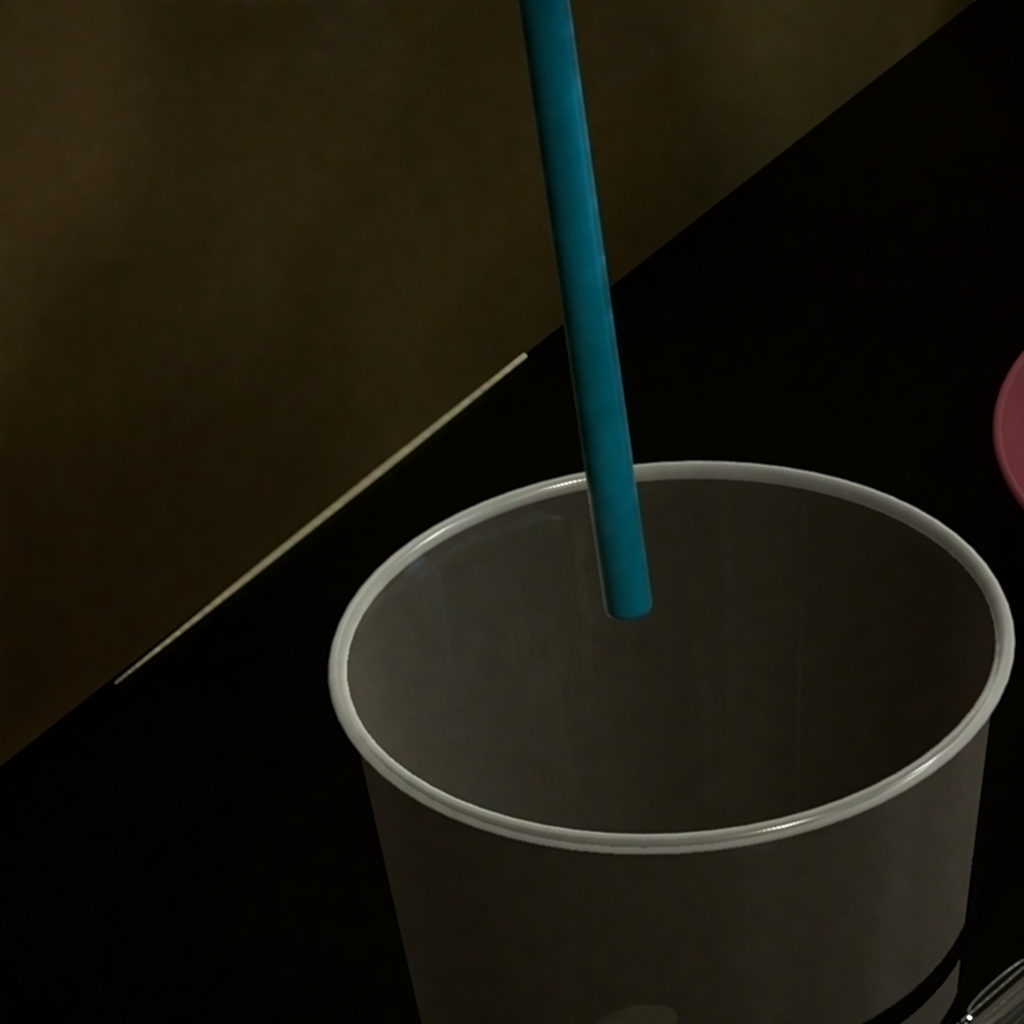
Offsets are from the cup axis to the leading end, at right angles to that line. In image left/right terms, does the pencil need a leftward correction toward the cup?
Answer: No
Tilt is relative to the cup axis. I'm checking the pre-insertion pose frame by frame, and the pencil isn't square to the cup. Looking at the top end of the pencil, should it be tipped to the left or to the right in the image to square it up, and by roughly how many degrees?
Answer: To the right, about 4°
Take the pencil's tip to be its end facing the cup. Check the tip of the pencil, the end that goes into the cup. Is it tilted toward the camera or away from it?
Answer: Toward the camera
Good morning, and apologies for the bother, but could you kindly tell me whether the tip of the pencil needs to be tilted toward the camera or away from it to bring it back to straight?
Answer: Away
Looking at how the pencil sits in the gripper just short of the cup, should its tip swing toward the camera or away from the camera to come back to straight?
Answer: Its tip should swing 6° away from the camera.
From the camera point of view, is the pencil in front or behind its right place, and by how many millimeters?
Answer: In front, 0.6 mm
